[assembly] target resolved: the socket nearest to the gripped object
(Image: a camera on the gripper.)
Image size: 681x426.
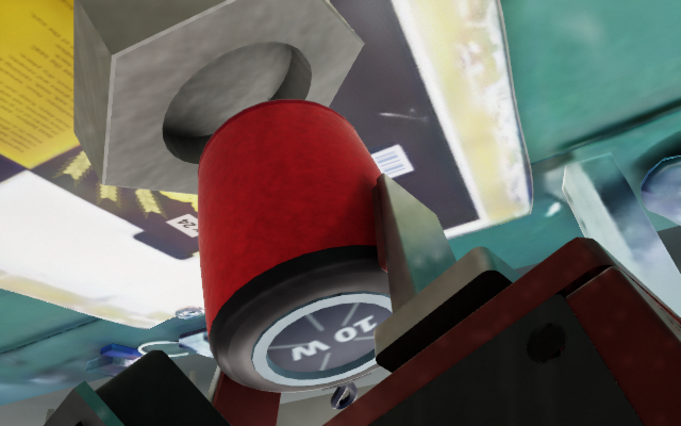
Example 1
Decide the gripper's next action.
Swing the gripped object's rear end 11° right and 28° away from the camera, pivoting on its leading end. Move the gripped object 1 mm away from the camera. Then slide it straight in.

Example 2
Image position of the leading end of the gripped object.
(283, 171)

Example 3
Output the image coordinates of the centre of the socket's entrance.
(242, 110)

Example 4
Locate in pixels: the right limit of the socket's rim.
(310, 64)

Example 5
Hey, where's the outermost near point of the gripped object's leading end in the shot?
(249, 104)

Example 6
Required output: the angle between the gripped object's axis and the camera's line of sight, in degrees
39°

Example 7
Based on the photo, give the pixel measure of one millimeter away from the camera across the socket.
1.2

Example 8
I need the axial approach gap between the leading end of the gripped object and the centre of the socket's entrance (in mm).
39 mm

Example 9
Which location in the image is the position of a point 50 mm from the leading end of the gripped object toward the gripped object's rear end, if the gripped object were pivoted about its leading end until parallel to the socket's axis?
(345, 261)

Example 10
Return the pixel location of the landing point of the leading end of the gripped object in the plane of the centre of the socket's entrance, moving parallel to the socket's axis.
(241, 109)
